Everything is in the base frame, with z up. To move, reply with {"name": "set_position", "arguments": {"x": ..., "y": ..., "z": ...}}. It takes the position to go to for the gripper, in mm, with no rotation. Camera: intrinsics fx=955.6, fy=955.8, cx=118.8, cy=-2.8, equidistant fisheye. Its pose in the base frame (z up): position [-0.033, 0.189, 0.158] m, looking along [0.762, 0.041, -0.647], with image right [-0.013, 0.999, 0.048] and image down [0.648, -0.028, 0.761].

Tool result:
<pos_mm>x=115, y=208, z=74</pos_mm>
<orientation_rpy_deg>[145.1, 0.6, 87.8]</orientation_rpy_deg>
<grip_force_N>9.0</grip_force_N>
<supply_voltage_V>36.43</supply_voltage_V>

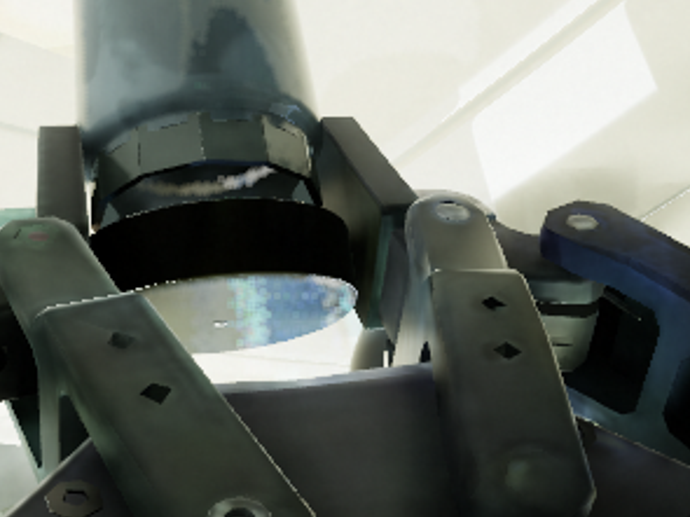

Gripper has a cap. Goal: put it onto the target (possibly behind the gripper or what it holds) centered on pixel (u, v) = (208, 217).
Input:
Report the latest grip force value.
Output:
9.0 N
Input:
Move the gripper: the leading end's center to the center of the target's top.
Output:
{"name": "set_position", "arguments": {"x": 115, "y": 208, "z": 68}}
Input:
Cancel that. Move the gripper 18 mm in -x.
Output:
{"name": "set_position", "arguments": {"x": 97, "y": 208, "z": 74}}
